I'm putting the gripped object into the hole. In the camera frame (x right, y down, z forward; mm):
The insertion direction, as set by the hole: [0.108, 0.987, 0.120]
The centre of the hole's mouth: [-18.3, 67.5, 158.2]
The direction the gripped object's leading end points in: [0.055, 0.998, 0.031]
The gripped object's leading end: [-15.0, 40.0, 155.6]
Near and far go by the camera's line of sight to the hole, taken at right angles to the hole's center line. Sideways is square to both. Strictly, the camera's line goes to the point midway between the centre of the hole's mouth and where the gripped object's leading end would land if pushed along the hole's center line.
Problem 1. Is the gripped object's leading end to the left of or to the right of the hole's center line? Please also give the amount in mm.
right, 6.2 mm
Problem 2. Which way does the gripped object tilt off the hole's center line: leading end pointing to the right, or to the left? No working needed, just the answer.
left
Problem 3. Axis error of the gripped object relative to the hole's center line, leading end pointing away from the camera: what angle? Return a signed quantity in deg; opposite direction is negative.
-5
